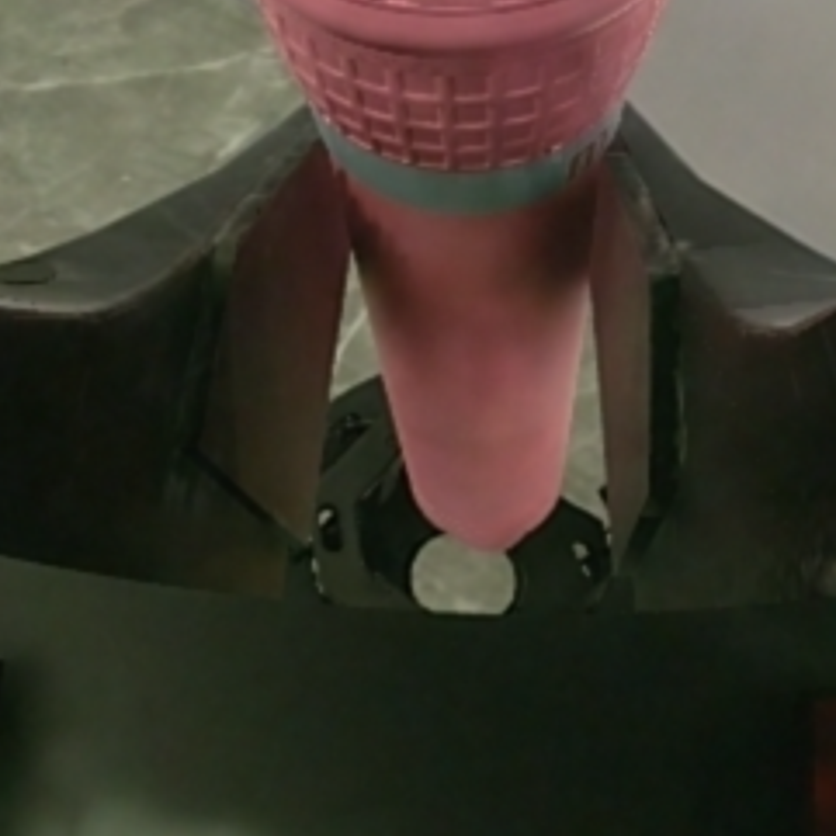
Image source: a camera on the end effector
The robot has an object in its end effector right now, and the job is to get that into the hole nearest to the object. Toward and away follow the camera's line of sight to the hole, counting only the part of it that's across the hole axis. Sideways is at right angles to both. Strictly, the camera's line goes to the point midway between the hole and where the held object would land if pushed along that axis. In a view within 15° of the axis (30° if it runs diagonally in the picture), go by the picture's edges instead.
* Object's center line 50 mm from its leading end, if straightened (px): (536, 453)
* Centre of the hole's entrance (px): (464, 576)
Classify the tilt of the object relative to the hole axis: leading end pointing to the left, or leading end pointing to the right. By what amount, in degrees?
Right, 10 degrees
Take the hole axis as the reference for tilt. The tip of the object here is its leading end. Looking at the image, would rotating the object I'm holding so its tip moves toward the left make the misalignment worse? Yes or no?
No
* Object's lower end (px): (488, 523)
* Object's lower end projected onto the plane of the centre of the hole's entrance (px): (469, 551)
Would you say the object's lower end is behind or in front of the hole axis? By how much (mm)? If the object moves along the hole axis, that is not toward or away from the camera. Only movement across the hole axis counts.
Behind, 6.6 mm
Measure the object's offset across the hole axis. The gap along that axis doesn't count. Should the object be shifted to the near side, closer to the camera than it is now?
Yes
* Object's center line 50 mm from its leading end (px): (485, 453)
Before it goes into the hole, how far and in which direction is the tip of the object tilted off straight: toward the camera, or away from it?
7° away from the camera
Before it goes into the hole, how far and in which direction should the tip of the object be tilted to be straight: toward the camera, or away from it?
7° toward the camera
